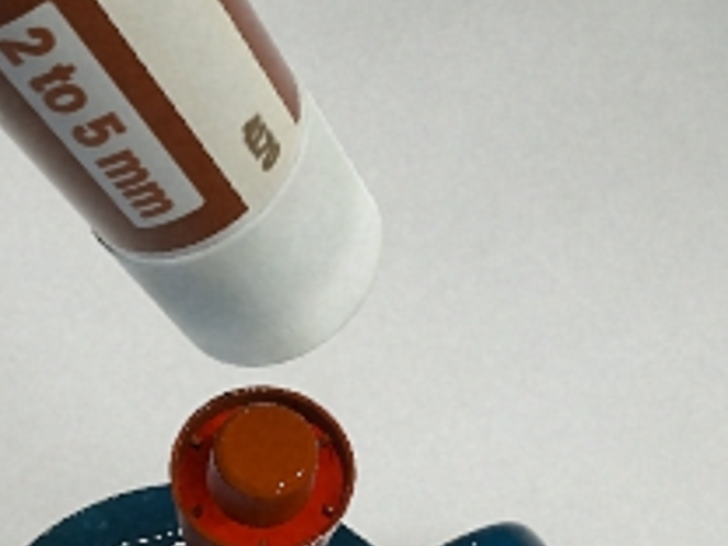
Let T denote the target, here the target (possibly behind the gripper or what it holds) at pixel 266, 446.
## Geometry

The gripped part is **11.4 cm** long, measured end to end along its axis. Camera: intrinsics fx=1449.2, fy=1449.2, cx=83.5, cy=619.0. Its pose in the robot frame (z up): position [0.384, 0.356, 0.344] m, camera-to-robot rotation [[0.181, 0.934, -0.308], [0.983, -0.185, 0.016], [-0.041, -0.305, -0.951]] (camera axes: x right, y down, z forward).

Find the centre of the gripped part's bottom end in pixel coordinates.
(277, 268)

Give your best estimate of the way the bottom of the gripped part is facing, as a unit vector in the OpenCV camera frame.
[0.49, 0.31, 0.81]

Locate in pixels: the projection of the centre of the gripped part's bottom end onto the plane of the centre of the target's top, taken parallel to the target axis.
(253, 414)

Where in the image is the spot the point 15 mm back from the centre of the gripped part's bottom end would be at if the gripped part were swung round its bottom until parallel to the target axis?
(295, 155)

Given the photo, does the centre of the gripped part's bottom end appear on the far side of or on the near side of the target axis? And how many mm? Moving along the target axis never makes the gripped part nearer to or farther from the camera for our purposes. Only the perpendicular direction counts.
far side, 3.2 mm

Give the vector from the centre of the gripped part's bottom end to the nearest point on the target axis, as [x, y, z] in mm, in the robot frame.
[3.6, 0.5, 0.0]

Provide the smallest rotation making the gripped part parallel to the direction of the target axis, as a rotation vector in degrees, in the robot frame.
[-26, 8, 0]

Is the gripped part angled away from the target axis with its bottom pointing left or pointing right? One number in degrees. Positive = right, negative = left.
27

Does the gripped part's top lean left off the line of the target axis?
yes
